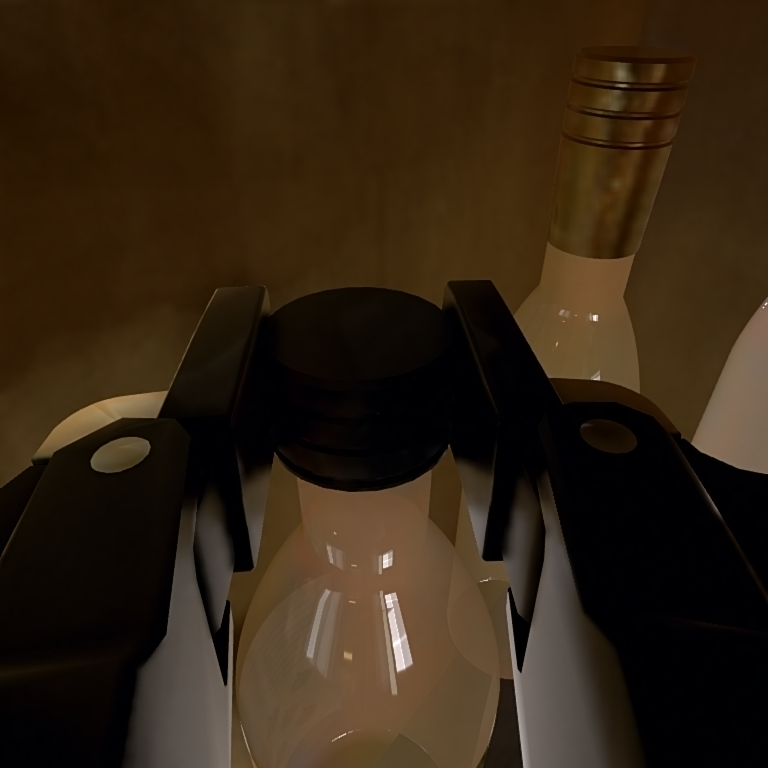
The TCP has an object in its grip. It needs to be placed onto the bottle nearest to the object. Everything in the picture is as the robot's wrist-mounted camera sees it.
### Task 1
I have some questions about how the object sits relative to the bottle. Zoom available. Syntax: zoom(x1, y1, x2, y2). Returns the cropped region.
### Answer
zoom(200, 300, 560, 660)
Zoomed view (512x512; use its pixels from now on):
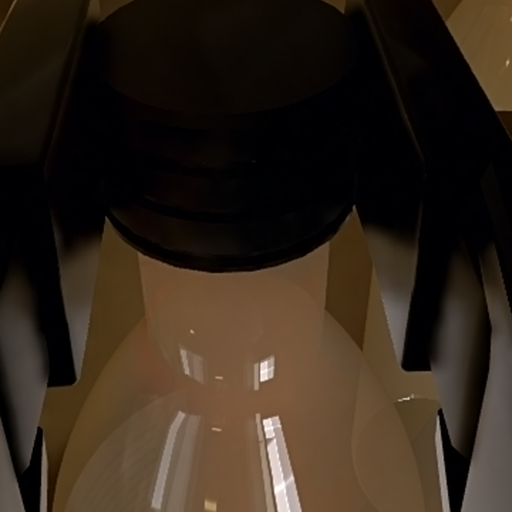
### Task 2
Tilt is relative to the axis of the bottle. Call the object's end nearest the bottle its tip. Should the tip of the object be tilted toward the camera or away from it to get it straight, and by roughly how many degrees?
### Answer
Away from the camera, 2°
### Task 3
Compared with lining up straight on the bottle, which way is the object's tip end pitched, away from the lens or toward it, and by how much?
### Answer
Toward the lens, 2°
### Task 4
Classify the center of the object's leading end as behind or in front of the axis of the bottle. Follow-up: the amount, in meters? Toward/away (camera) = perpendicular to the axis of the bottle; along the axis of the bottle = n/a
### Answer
In front, 0.0048 m
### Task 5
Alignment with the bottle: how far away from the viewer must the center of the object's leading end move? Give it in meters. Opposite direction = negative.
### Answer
0.0048
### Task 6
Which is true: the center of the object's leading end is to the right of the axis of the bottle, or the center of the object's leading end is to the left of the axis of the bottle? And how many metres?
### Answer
Left, 0.0004 m
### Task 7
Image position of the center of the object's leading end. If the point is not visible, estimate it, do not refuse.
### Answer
[229, 181]
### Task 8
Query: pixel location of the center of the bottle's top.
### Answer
[233, 241]
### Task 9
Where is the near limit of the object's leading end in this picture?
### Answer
[231, 274]
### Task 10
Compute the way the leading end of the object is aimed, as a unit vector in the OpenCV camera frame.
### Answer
[0.00, 0.82, 0.57]
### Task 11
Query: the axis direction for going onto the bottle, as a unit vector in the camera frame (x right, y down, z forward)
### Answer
[-0.01, 0.81, 0.59]
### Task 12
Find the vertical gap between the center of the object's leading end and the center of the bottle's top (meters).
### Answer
0.0143 m
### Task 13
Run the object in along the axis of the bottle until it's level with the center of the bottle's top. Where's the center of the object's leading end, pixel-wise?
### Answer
[231, 268]
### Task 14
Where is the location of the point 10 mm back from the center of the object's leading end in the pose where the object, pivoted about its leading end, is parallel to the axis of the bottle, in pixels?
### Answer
[227, 111]
